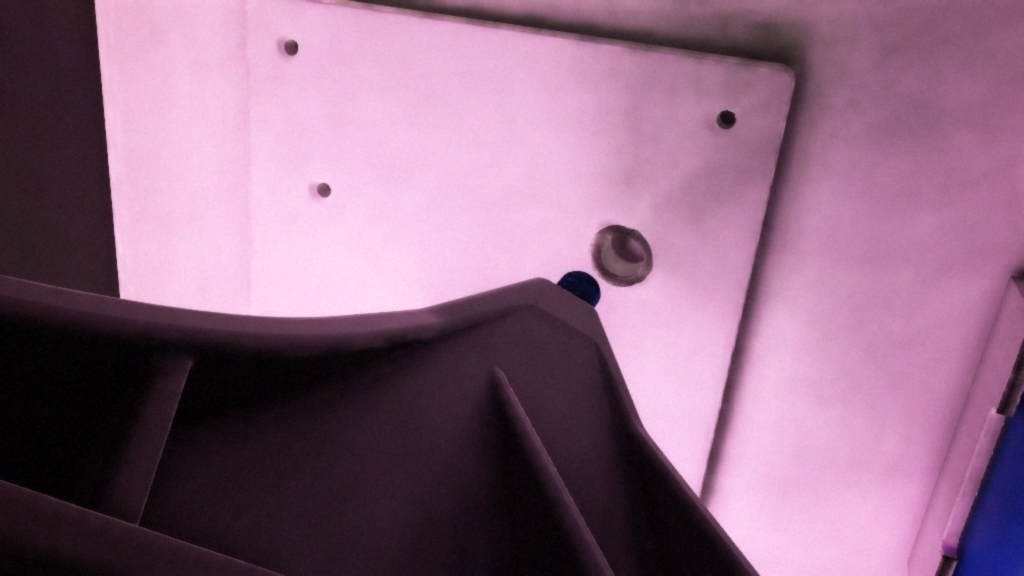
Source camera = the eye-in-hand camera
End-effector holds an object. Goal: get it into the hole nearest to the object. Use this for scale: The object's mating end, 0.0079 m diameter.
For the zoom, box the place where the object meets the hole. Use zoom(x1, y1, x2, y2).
zoom(560, 190, 690, 320)
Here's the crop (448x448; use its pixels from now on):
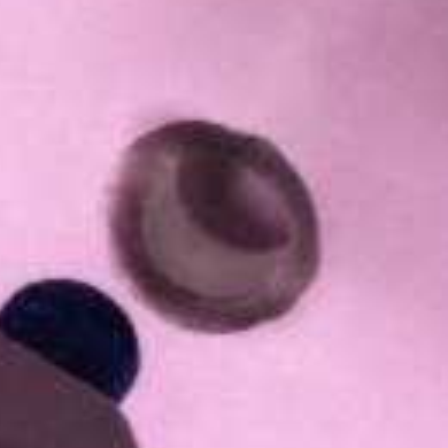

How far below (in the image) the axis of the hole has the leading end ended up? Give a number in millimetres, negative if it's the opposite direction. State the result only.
0.7

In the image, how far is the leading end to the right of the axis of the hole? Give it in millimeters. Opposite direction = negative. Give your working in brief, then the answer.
Leading end at (67, 346), hole at (213, 230)
Gap along the axis ≈ 18.9 mm
Pushed straight in, it lands at (155, 235)
Its miss has a component of 58.0 px to the left
Scale that way ≈ 17.17 px/mm
Offset = 58.0 / 17.17 = 3.4 mm
Final answer: -3.4

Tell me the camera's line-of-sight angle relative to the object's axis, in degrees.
27°

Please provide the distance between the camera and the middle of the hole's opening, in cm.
16.9 cm

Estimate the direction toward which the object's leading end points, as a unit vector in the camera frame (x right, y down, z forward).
[0.35, -0.35, 0.87]

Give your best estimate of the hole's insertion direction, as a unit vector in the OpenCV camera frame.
[0.34, -0.34, 0.88]
